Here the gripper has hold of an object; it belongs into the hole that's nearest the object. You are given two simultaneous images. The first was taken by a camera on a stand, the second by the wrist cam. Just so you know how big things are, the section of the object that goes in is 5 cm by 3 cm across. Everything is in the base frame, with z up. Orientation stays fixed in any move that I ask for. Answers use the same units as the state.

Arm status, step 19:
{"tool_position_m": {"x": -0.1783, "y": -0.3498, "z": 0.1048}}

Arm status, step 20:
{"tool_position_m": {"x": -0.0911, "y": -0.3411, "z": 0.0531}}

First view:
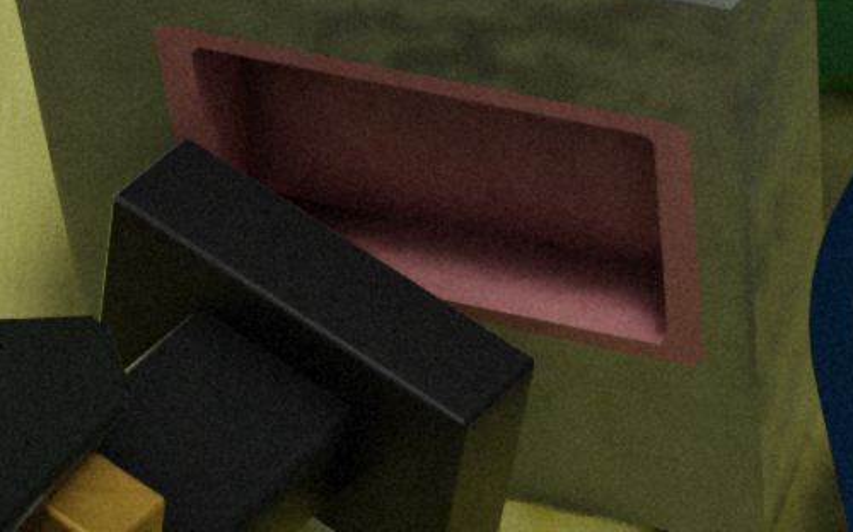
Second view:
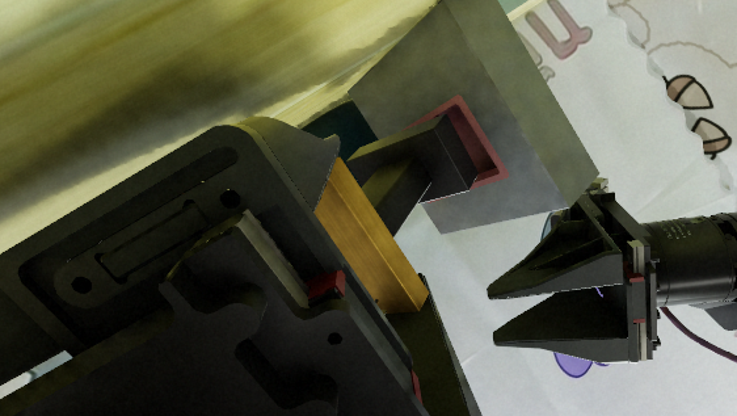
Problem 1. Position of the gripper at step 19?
{"x": -0.1783, "y": -0.3498, "z": 0.1048}
